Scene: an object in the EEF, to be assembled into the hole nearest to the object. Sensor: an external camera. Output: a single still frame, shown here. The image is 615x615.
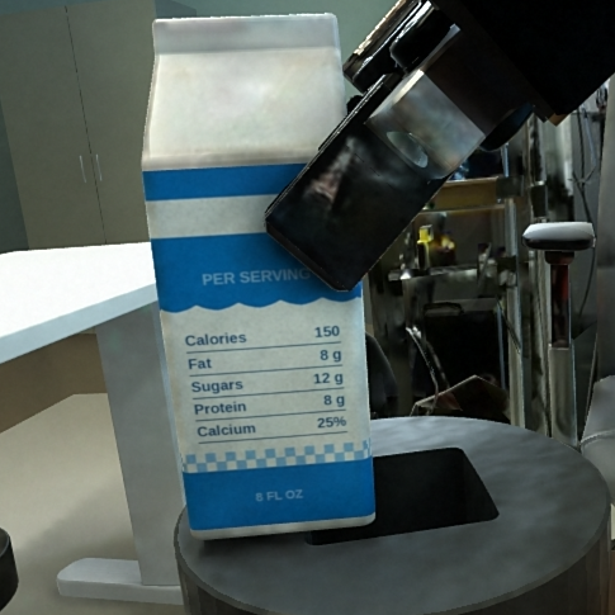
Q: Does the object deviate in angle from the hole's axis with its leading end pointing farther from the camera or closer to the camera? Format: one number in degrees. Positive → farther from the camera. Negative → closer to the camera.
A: 0
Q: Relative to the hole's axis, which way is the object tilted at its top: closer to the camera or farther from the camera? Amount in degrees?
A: 0°
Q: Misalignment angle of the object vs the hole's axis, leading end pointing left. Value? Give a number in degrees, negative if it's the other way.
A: 1
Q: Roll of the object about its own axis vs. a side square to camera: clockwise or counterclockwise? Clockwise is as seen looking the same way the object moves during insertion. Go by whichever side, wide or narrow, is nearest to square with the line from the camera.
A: Clockwise
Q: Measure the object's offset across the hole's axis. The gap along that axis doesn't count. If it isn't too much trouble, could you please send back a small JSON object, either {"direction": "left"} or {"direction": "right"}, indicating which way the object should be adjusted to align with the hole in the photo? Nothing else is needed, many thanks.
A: {"direction": "right"}
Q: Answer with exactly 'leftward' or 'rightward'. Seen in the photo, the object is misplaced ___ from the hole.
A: leftward
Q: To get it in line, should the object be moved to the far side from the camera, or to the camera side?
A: To the far side from the camera, 1.1 mm.
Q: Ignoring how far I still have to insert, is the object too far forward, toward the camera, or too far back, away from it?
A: It's too far forward.
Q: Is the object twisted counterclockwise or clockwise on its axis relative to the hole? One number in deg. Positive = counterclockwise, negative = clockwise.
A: -4
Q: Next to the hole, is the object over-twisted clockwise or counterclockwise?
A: clockwise
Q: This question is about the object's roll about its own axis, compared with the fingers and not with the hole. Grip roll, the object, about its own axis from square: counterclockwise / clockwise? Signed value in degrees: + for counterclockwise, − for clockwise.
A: -8
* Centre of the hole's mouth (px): (392, 489)
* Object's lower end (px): (290, 494)
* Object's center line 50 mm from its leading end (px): (270, 286)
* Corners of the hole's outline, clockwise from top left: (302, 466), (461, 445), (503, 518), (302, 548)
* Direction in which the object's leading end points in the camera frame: [0.05, 0.97, 0.22]
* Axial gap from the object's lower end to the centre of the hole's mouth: 2.8 mm
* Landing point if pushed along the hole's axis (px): (292, 505)
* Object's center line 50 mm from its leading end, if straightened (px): (265, 286)
